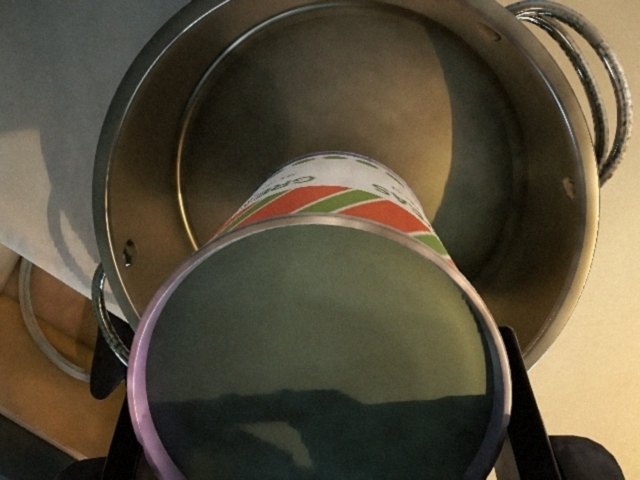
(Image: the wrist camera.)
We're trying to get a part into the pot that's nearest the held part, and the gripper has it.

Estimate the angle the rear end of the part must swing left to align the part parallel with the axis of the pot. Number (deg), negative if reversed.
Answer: 2
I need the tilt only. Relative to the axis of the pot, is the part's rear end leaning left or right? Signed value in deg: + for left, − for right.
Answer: -2
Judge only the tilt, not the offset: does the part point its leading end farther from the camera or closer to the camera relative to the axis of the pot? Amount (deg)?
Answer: farther, 3°
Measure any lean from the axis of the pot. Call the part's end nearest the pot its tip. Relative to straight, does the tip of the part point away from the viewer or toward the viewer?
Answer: away
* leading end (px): [332, 247]
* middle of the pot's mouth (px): [336, 231]
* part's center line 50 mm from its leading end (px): [328, 291]
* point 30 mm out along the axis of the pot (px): [332, 253]
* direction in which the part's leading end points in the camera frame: [0.05, -0.25, 0.97]
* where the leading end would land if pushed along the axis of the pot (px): [336, 229]
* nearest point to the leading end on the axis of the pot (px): [333, 248]
